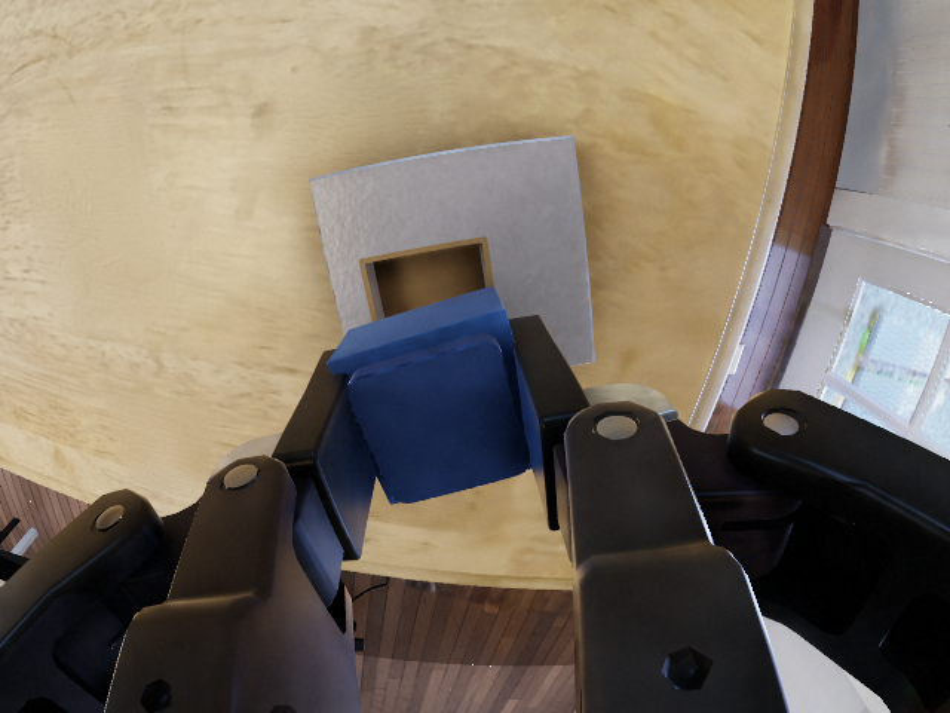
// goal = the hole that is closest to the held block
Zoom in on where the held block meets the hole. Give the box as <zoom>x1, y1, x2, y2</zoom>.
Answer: <zoom>310, 120, 690, 500</zoom>
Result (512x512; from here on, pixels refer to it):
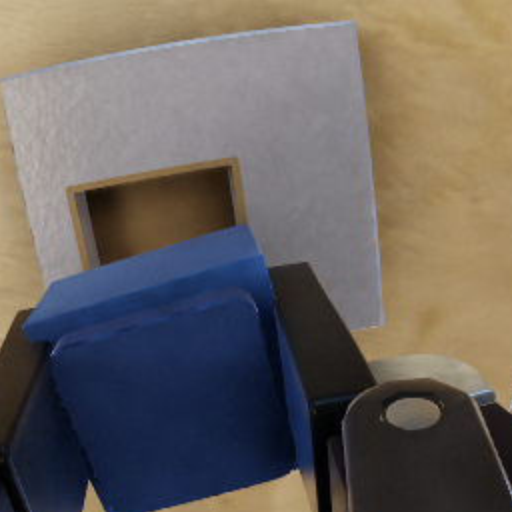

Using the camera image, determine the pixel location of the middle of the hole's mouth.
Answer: (165, 254)

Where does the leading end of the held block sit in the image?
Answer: (177, 344)

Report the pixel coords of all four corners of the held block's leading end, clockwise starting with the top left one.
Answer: (50, 281), (247, 221), (296, 401), (118, 450)

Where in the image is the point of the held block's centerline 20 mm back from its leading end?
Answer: (177, 403)

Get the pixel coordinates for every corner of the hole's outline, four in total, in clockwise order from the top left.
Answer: (73, 192), (231, 164), (253, 312), (106, 338)

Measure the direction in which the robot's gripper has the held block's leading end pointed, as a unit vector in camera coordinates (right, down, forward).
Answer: [-0.06, -0.35, 0.94]

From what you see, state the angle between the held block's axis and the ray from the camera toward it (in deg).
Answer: 23 degrees

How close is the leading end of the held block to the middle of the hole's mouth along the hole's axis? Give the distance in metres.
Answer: 0.038 m

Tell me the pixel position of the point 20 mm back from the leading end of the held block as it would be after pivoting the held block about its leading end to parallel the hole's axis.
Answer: (180, 406)

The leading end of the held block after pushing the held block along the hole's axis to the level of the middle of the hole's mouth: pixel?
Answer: (175, 272)

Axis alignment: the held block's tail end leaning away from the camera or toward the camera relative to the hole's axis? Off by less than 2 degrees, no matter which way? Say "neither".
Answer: neither

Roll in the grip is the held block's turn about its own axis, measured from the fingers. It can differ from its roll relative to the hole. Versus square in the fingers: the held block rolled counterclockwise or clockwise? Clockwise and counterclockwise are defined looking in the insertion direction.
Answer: counterclockwise

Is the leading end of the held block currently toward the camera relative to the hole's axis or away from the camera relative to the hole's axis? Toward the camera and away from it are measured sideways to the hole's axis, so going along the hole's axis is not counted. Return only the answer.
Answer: away

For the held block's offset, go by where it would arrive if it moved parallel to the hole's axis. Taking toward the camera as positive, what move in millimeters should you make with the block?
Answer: 4 mm

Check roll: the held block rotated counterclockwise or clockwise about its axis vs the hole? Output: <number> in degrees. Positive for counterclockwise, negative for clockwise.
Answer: +7

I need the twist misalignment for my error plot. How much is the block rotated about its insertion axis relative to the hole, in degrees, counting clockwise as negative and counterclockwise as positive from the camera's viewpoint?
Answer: 7°

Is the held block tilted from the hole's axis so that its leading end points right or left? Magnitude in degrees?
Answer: right, 1 degree

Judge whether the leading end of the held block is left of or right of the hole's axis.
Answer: right

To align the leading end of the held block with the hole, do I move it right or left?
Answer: left

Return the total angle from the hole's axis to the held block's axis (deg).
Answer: 2 degrees
